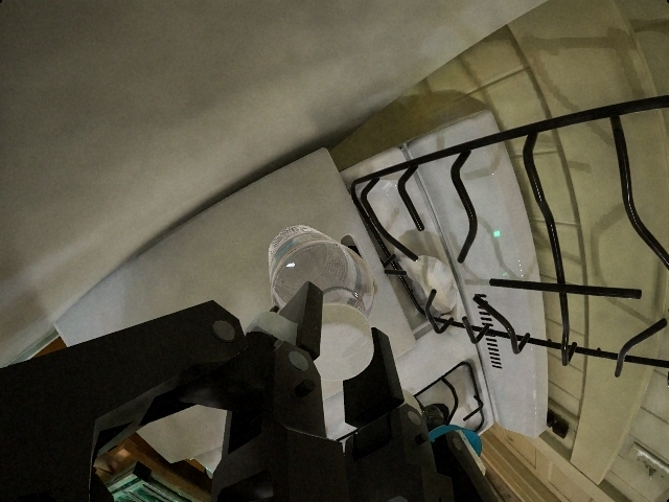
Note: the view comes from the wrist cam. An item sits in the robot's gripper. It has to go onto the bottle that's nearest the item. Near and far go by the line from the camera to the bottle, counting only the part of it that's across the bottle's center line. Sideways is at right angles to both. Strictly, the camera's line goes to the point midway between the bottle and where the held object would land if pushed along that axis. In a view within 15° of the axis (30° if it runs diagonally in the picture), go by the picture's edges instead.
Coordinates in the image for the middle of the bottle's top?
x=337, y=314
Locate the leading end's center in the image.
x=333, y=334
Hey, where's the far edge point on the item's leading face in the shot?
x=350, y=359
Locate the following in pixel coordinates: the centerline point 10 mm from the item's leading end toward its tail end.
x=334, y=350
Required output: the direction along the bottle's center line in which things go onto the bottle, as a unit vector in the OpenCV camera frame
[-0.23, -0.15, 0.96]
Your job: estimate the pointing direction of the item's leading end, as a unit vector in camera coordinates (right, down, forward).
[-0.01, -0.32, 0.95]
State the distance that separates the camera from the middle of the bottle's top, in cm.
14.2 cm
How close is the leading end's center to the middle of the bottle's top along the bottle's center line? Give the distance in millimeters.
30.8 mm
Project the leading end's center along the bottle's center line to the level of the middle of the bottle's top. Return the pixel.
x=319, y=307
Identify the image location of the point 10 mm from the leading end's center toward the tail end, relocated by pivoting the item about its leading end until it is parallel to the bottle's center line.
x=340, y=346
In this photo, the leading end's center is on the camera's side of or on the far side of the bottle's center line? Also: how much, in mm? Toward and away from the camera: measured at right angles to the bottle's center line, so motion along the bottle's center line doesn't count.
camera's side, 8.3 mm
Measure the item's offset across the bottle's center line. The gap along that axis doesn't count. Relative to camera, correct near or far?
Far
